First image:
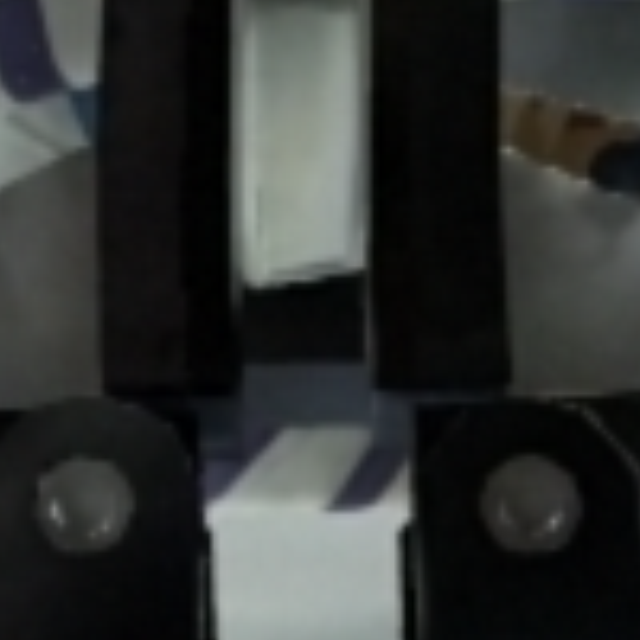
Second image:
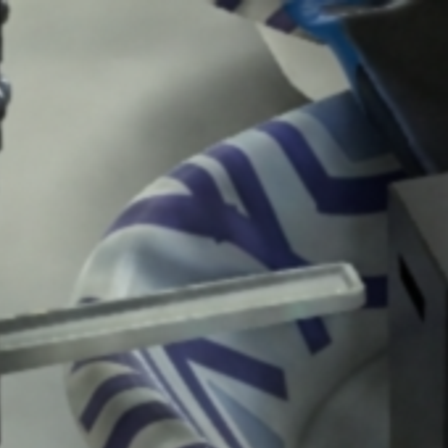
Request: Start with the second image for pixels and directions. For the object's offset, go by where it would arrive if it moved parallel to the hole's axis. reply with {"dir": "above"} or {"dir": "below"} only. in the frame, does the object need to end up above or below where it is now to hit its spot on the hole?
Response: {"dir": "below"}
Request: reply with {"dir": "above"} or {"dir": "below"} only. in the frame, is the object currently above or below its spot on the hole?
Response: {"dir": "above"}
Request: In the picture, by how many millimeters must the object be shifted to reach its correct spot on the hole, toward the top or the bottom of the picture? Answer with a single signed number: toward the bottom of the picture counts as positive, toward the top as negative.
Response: +1.4 mm
